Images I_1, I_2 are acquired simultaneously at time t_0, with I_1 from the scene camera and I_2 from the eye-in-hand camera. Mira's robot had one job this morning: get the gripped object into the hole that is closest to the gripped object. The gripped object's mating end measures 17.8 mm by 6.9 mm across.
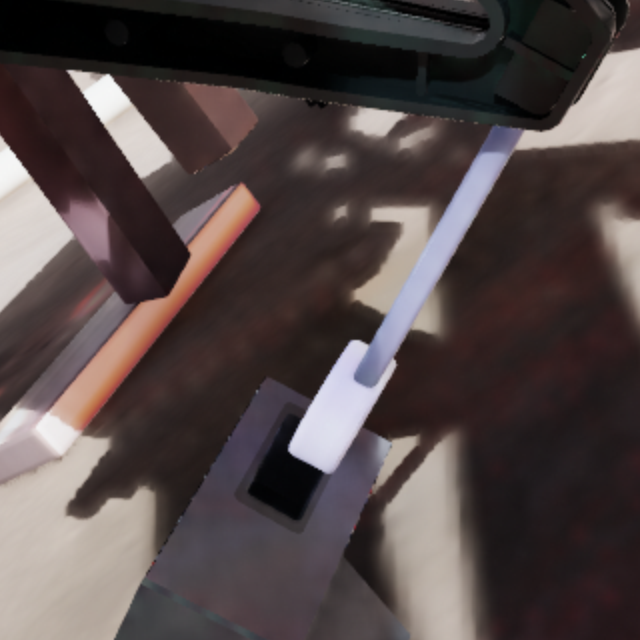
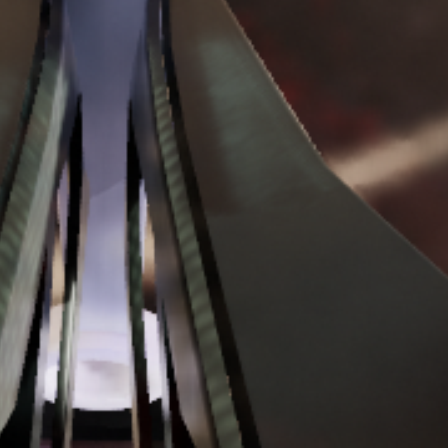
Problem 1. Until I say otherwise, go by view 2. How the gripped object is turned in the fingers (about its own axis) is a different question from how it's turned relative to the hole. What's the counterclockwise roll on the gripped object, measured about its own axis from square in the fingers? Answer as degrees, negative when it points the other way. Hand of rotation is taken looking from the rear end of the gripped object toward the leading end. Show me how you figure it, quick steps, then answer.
Across its leading end, its midline runs from (61, 387) to (139, 389)
Square in the fingers, that would run from (61, 388) to (139, 388)
So it's rolled about 1° clockwise
Answer: -1
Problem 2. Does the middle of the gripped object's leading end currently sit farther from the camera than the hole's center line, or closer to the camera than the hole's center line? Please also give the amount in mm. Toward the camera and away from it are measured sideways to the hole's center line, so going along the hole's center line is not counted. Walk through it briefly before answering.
View 2: leading end at (100, 388), hole at (98, 411)
View 1: leading end at (315, 455), hole at (293, 465)
Let g be the gap along the axis, d the offset away from view 2's camera, and s the offset to the right in view 2
s ≈ -0.5 mm
In view 2 it looks 3.1 mm out along the axis: 0.42 g + 0.91 d = 3.1
In view 1 it looks 2.6 mm out along the axis: 0.75 g - 0.16 d - 0.65 s = 2.6
Solving: g = 3.4 mm, d = 1.8 mm
Answer: Farther, 1.8 mm
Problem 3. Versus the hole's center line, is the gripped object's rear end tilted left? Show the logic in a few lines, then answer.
Leading end at (100, 388)
50 mm back along its center line: (93, 163)
If it were straight, that would be at (157, 169)
The difference has a component of 63.5 px left
At about 10.84 px/mm, that's 63.5 / 10.84 = 5.9 mm
Its rear end leans asin(5.9 / 50) = 7° that way, so its leading end points right
Answer: Yes
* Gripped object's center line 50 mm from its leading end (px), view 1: (486, 153)
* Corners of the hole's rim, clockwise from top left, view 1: (288, 411), (340, 439), (300, 522), (242, 492)
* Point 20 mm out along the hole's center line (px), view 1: (348, 364)
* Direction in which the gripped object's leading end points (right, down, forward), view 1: [-0.48, 0.70, 0.53]
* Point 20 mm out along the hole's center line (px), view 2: (116, 344)
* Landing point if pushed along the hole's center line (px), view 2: (97, 399)
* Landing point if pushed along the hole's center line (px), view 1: (306, 471)
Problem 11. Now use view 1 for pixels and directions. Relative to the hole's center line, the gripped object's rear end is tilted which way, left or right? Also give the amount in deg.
Right, 1°
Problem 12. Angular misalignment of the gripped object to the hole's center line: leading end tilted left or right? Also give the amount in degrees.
Left, 1°
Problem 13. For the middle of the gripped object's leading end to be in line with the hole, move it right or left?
Left
